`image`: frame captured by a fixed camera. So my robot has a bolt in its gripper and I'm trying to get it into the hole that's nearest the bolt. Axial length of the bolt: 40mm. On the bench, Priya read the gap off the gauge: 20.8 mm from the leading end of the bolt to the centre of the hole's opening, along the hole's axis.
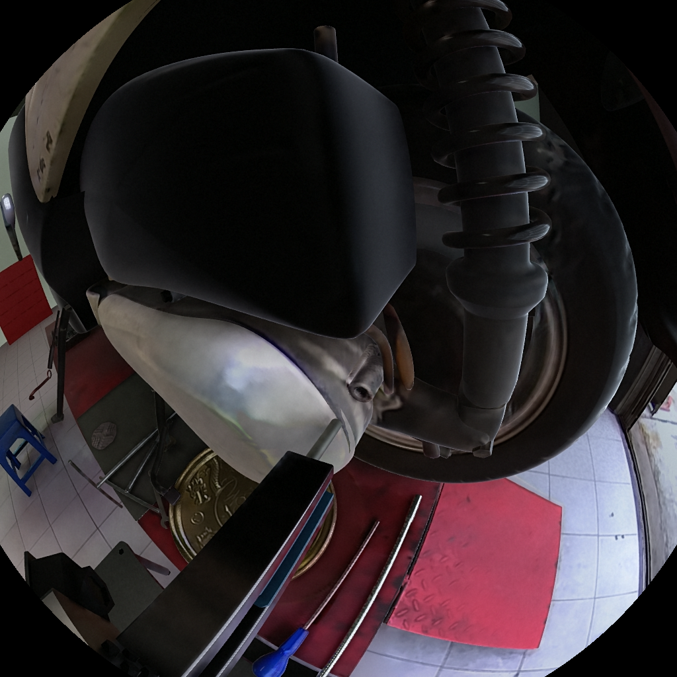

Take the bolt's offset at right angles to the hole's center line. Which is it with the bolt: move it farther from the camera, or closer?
Move it closer to the camera, 4.4 mm.
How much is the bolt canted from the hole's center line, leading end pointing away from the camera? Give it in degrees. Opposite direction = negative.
11
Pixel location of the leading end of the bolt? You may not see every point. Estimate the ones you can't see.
(337,422)
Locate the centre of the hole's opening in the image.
(360,393)
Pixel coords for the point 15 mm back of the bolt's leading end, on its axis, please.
(323,441)
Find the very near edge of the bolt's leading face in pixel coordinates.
(339,419)
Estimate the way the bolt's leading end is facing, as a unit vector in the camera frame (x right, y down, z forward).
[0.40, -0.37, 0.84]
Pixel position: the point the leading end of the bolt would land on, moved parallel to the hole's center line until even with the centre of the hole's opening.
(354,395)
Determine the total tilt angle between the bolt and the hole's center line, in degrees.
11
